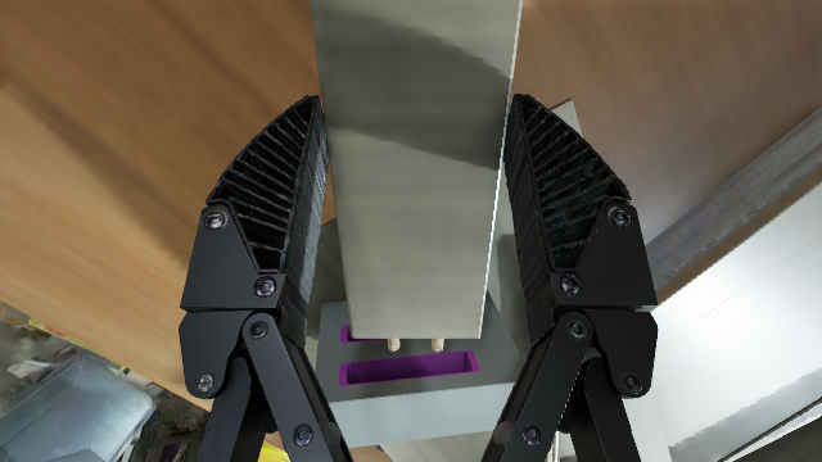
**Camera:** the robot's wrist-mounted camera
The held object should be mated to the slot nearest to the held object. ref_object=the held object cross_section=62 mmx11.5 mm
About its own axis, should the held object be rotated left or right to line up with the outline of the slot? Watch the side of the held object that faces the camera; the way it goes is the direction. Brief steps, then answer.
Across its leading end, its midline runs from (387, 347) to (443, 347)
Matched to the slot, that would run from (388, 350) to (442, 344)
So it's rolled about 8° left
Answer: right
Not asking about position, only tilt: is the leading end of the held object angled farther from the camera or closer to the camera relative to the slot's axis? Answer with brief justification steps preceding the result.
If it were straight, the held object would be seen about 47° from end-on
It's seen about 41° from end-on
Its rear end leans 47 - 41 = 6° closer to the camera, so its leading end points farther from the camera
Answer: farther
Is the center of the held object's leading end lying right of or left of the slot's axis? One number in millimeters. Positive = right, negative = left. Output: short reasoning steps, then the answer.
Leading end at (415, 347), slot at (409, 367)
Gap along the axis ≈ 13.4 mm
Pushed straight in, it lands at (415, 366)
Its miss has a component of 6.3 px right
Scale that way ≈ 1.92 px/mm
Offset = 6.3 / 1.92 = 3.3 mm
Answer: +3.3
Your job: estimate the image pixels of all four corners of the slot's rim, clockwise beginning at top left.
(346, 363), (466, 351), (473, 371), (346, 384)
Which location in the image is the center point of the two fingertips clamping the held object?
(415, 112)
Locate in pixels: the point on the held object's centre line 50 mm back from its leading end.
(415, 270)
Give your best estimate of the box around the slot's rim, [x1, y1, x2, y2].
[346, 351, 473, 384]
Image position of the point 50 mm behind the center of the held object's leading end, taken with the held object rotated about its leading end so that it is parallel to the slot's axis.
(415, 263)
